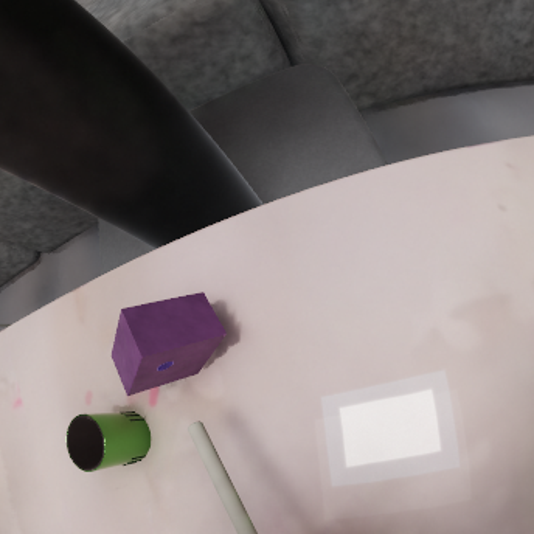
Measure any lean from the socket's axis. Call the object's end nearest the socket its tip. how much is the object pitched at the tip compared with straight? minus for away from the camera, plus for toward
-11°
